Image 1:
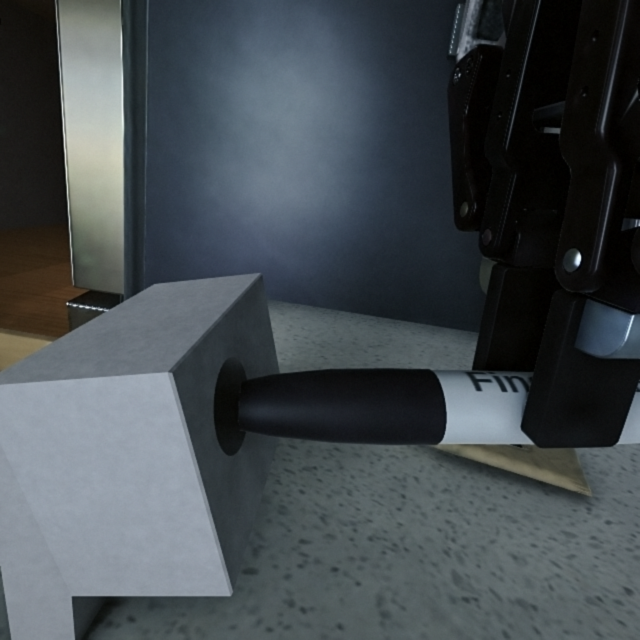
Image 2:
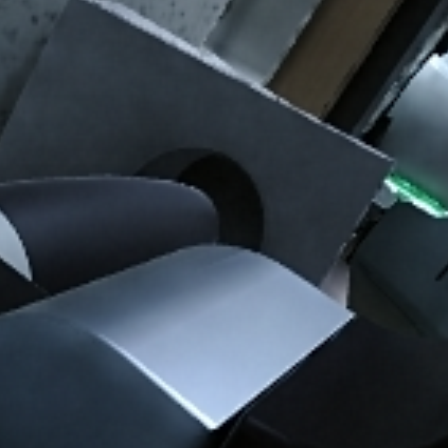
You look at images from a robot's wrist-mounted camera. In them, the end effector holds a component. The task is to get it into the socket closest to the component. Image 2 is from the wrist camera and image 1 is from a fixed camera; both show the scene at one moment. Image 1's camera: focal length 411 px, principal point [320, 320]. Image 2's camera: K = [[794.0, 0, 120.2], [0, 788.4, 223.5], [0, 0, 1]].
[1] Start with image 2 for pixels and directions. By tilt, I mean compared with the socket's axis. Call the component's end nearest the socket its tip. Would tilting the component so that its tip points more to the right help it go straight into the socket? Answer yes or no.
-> no

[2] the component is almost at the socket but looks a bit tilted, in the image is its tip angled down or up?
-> its tip is angled up.
